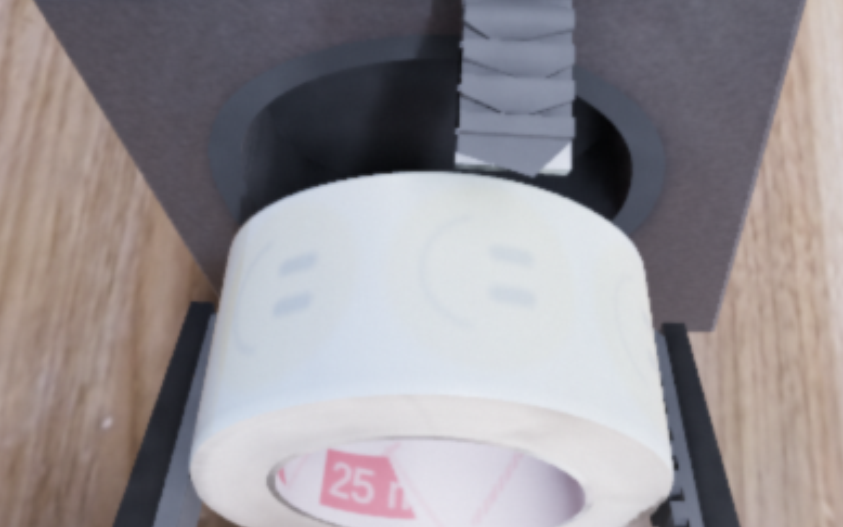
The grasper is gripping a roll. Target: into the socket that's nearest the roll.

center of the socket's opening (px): [432, 184]
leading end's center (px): [432, 283]
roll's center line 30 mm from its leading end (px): [424, 493]
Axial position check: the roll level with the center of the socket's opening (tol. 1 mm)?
no
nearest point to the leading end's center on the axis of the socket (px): [428, 274]
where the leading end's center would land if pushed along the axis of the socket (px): [436, 193]
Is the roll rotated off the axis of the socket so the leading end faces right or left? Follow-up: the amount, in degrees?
0 degrees
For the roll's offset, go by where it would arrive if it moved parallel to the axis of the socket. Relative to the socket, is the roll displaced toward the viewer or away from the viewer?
Away from the viewer
